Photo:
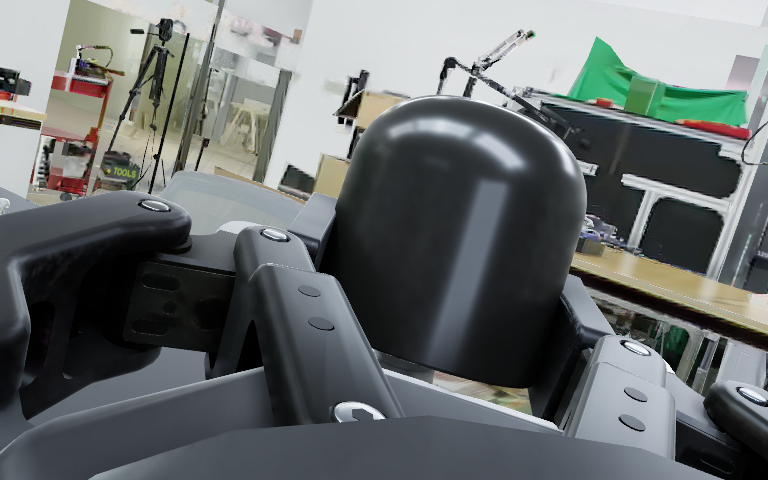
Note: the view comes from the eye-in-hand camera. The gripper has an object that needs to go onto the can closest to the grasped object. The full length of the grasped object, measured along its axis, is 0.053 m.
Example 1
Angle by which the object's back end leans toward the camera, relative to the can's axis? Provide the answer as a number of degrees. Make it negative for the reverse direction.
-8
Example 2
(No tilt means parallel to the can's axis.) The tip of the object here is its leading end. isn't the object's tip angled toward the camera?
yes
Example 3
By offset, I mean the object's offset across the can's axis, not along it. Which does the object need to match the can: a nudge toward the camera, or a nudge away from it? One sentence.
It needs a nudge away from the camera.
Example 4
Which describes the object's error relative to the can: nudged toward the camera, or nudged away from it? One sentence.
It's nudged toward the camera.
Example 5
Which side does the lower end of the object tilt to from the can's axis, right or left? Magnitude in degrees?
left, 1°
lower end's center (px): [416, 343]
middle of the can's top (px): [399, 357]
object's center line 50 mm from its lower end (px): [486, 126]
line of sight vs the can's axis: 73°
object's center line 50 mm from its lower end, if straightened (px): [483, 121]
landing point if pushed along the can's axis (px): [410, 365]
